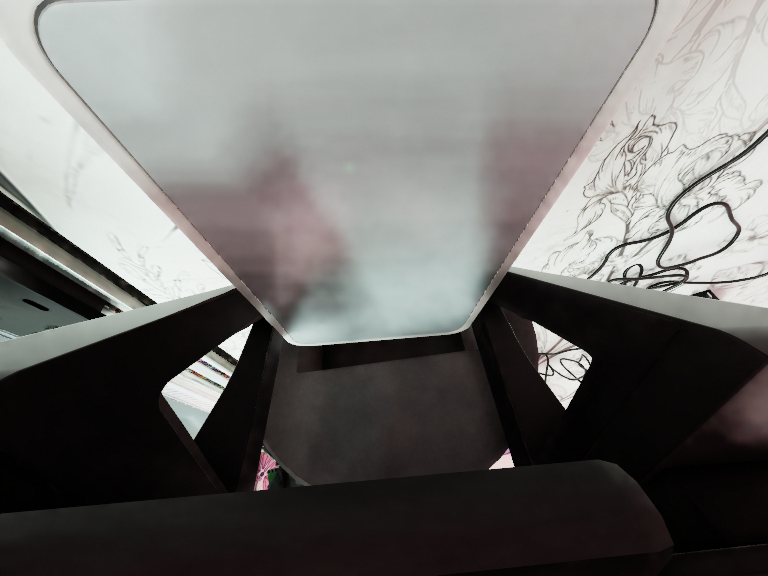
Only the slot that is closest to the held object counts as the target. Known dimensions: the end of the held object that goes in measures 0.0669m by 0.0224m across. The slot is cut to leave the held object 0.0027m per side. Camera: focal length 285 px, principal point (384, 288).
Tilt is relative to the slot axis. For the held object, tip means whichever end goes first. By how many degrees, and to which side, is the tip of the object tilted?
6° to the left

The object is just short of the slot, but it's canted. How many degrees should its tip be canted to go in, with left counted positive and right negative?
-6°

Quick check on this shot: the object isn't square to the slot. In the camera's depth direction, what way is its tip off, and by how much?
Away from the camera, 9°

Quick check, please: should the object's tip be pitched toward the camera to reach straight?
Yes

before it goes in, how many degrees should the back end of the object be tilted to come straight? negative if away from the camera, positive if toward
-9°

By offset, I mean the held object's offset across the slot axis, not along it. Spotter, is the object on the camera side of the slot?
No

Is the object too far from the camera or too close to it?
Too far from the camera, by 2.9 mm.
